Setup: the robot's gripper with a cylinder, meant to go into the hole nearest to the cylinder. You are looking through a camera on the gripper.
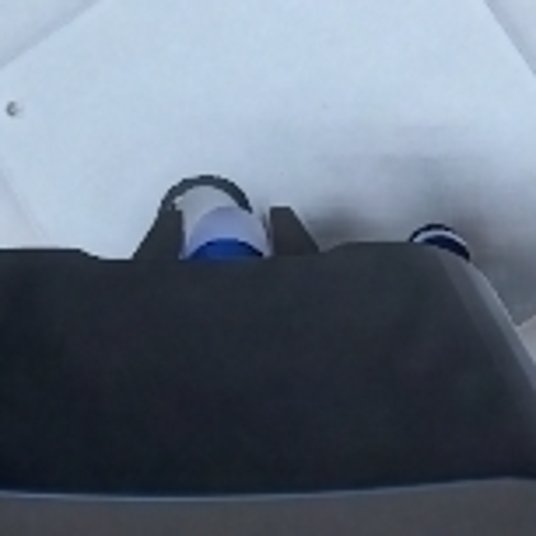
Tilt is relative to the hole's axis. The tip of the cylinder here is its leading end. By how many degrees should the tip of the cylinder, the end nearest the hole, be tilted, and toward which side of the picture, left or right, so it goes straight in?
8.3° to the right

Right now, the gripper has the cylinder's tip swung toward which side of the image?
Left

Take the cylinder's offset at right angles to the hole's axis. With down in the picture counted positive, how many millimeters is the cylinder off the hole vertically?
3.1 mm

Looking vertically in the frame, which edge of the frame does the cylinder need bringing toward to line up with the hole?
The top edge
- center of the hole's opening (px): [204, 225]
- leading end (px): [228, 243]
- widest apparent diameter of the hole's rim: 79 px
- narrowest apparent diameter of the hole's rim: 77 px
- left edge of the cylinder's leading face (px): [190, 243]

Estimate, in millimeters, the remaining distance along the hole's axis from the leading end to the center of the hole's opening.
Unclear when looking along the axis: about 0 to 19 mm. A look from the side would help.
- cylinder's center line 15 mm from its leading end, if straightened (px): [216, 253]
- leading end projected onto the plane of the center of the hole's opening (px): [231, 240]
